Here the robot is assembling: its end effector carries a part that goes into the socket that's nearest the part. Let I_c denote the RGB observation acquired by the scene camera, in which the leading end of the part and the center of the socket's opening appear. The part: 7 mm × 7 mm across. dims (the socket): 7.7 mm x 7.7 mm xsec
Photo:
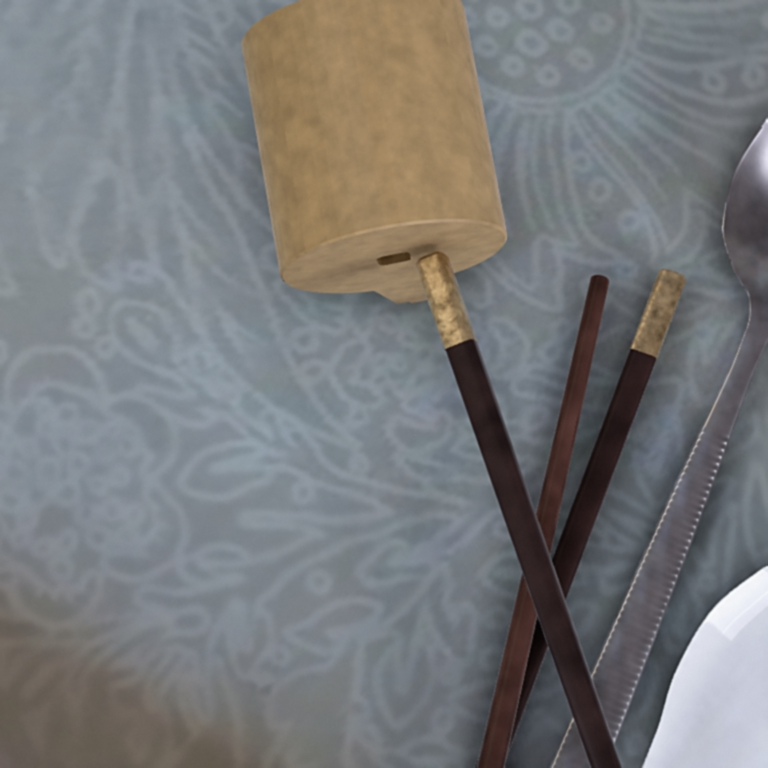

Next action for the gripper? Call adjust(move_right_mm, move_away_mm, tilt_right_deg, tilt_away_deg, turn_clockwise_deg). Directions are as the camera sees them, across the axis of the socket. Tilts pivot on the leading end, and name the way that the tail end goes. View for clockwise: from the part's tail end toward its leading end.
adjust(-8.2, 5.1, -8, 1, 8)
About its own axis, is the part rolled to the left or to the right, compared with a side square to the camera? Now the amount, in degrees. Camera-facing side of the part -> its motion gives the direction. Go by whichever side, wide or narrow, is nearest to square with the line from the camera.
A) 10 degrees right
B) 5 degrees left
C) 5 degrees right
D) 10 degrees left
D
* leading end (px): [430, 257]
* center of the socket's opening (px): [394, 258]
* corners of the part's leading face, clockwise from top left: [412, 259], [440, 248], [448, 254], [420, 265]
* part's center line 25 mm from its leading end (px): [465, 358]
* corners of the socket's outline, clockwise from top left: [375, 258], [408, 251], [412, 259], [380, 266]
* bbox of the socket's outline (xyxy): [375, 251, 412, 266]
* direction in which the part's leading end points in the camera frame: [-0.31, -0.92, 0.24]
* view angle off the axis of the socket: 75 degrees
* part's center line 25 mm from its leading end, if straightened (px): [450, 363]
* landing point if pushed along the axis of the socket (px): [428, 246]
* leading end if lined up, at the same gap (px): [396, 269]
